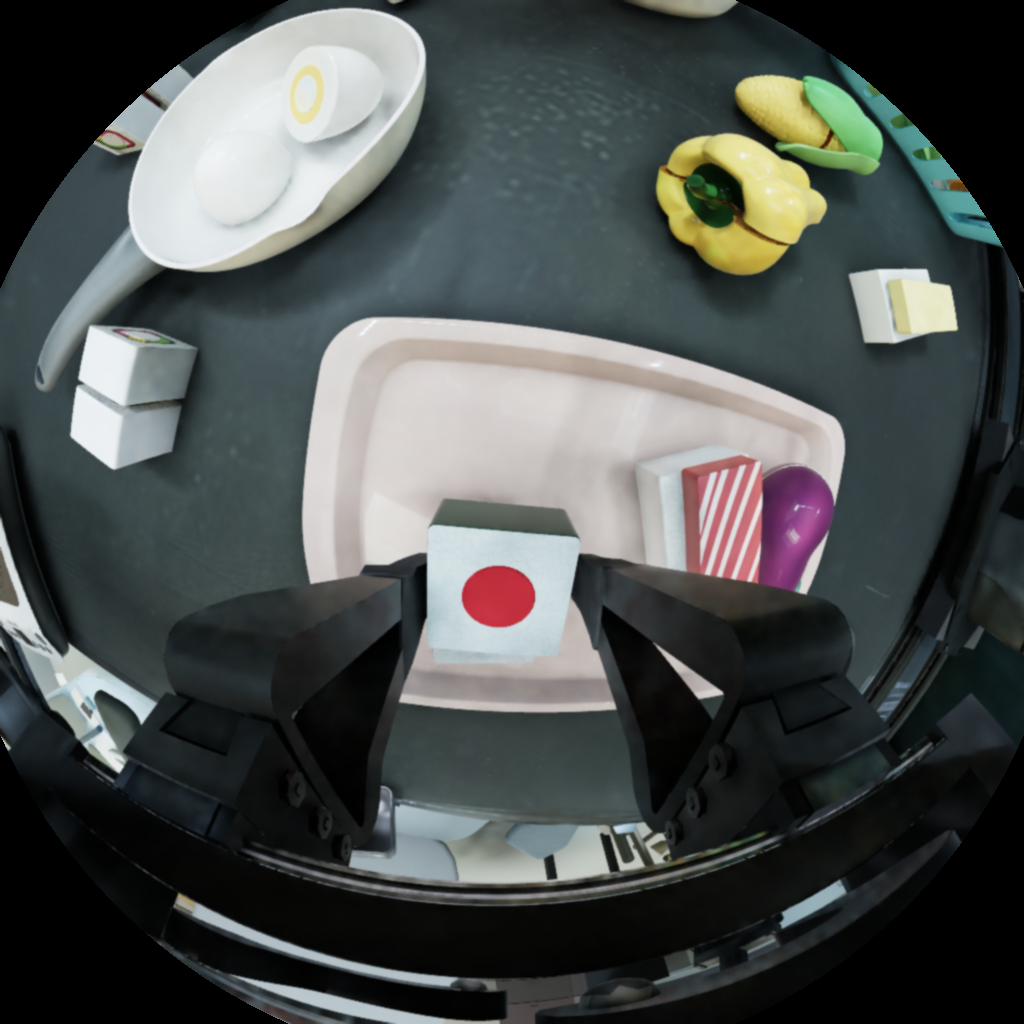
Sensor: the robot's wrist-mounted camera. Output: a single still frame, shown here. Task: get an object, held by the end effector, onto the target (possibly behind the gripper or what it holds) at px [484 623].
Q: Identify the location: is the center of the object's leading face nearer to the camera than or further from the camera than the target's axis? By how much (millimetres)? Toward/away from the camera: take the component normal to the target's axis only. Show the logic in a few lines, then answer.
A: Leading end at (498,560), target at (484,623)
Gap along the axis ≈ 2.8 mm
Pushed straight on, it lands at (498,556)
Its miss has a component of 65.1 px nearer to the camera
Scale that way ≈ 2.68 px/mm
Offset = 65.1 / 2.68 = 24.3 mm
So: 24.3 mm nearer

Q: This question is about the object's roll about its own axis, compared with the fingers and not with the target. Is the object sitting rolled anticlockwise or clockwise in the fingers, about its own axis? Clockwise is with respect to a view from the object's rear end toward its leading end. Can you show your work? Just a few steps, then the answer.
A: Across its leading end, its midline runs from (438,555) to (558,565)
Square in the fingers, that would run from (438,560) to (559,559)
So it's rolled about 6° clockwise
So: Clockwise

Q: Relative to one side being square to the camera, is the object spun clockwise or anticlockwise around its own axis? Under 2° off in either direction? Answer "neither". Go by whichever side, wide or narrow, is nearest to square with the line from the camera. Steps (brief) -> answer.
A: Across its leading end, its midline runs from (438,555) to (558,565)
Square to the camera, that would run from (438,559) to (559,560)
So it's rolled about 5° clockwise
So: Clockwise

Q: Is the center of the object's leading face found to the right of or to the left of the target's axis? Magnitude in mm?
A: 5.8 mm right

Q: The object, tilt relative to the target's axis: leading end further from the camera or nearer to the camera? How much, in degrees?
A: 1° nearer

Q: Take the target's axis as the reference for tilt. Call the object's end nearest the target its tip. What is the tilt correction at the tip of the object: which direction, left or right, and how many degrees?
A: Left, 3°

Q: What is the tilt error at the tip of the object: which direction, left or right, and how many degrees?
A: Right, 3°

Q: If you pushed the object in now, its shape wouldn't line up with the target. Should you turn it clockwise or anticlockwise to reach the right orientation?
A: Turn it anticlockwise.
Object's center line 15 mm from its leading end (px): (498,585)
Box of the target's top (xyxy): [426, 573, 543, 664]
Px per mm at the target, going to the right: 3.0
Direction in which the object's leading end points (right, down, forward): [-0.03, -0.33, 0.94]
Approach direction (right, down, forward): [-0.08, -0.31, 0.95]
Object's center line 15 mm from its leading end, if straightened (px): (501,584)
